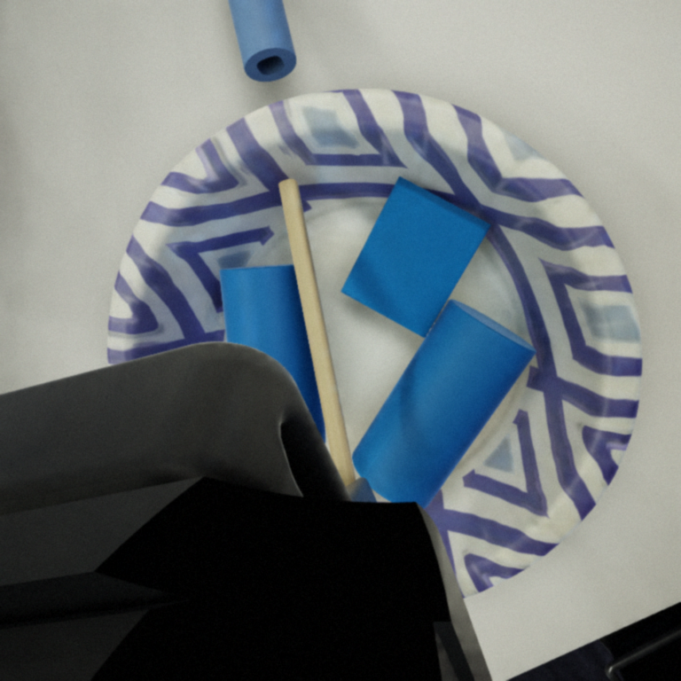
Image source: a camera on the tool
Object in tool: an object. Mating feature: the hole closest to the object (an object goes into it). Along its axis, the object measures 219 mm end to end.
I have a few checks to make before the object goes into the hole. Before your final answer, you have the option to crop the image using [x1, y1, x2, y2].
[90, 0, 420, 330]
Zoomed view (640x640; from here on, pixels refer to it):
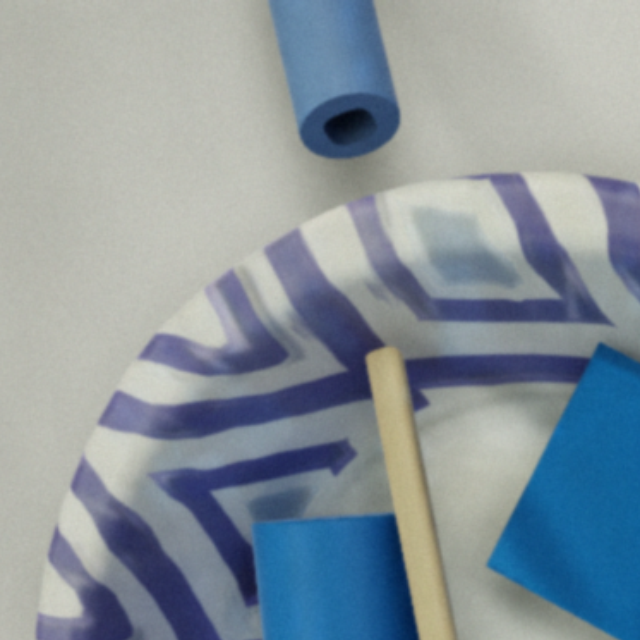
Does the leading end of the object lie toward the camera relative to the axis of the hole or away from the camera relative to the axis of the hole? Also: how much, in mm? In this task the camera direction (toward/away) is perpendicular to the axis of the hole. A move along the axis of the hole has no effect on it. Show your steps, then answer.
Leading end at (384, 355), hole at (350, 127)
Gap along the axis ≈ 31.1 mm
Pushed straight in, it lands at (337, 159)
Its miss has a component of 28.2 px away from the camera
Scale that way ≈ 4.1 px/mm
Offset = 28.2 / 4.1 = 6.9 mm
Answer: Away, 6.9 mm
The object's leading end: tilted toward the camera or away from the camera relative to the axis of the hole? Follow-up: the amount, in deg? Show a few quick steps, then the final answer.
Leading end at (384, 355)
30 mm back along its center line: (420, 545)
If it were straight, that would be at (429, 549)
The difference has a component of 4.3 px toward the camera
At about 1.29 px/mm, that's 4.3 / 1.29 = 3.3 mm
Its tail end leans asin(3.3 / 30) = 6° that way, so its leading end points away from the camera
Answer: Away, 6 degrees
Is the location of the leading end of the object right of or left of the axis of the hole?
Left
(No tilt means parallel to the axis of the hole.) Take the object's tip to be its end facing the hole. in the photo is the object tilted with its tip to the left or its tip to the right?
right
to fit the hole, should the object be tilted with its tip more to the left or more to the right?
left
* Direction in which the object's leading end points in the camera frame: [-0.19, -0.97, 0.17]
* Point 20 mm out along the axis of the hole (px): (381, 258)
